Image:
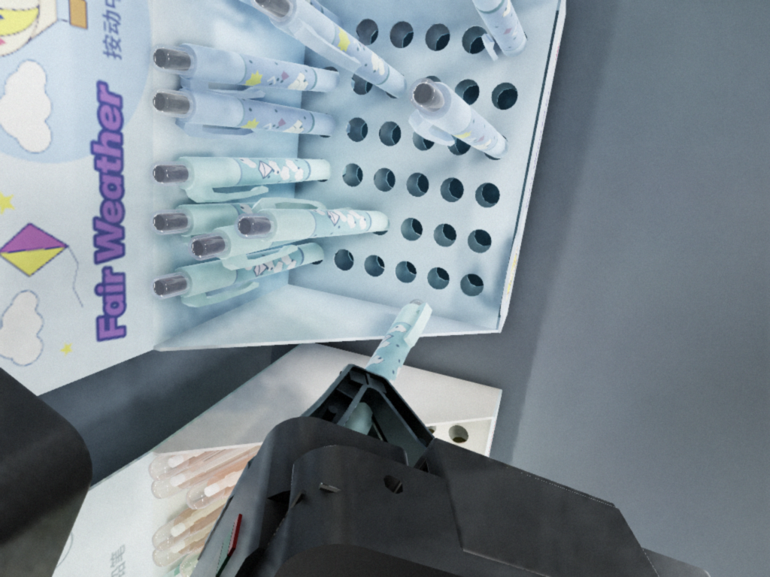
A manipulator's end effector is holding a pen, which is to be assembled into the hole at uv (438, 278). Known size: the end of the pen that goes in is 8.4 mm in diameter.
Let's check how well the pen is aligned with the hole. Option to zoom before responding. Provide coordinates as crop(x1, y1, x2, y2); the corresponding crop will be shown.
crop(380, 240, 480, 340)
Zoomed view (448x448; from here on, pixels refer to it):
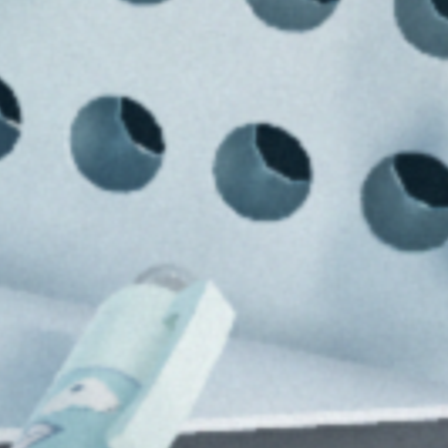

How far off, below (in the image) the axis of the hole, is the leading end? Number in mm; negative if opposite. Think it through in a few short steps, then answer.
Leading end at (170, 297), hole at (261, 173)
Gap along the axis ≈ 21.9 mm
Pushed straight in, it lands at (220, 244)
Its miss has a component of 73.8 px down in the image
Scale that way ≈ 8.53 px/mm
Offset = 73.8 / 8.53 = 8.7 mm
=> 8.7

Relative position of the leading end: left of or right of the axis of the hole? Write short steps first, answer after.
Leading end at (170, 297), hole at (261, 173)
Gap along the axis ≈ 21.9 mm
Pushed straight in, it lands at (220, 244)
Its miss has a component of 39.1 px left
Scale that way ≈ 8.71 px/mm
Offset = 39.1 / 8.71 = 4.5 mm
=> left

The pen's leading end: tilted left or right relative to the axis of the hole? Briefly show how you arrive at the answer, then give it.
Leading end at (170, 297)
30 mm back along its center line: (114, 398)
If it were straight, that would be at (88, 385)
The difference has a component of 26.0 px right
At about 10.36 px/mm, that's 26.0 / 10.36 = 2.5 mm
Its back end leans asin(2.5 / 30) = 5° that way, so its leading end points left
=> left

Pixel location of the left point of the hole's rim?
(209, 169)

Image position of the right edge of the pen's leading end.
(210, 300)

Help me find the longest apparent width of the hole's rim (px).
105

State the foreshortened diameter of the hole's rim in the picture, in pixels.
98

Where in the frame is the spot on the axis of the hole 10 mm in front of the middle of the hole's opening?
(240, 194)

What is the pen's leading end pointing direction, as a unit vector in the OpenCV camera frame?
[0.23, -0.28, 0.93]
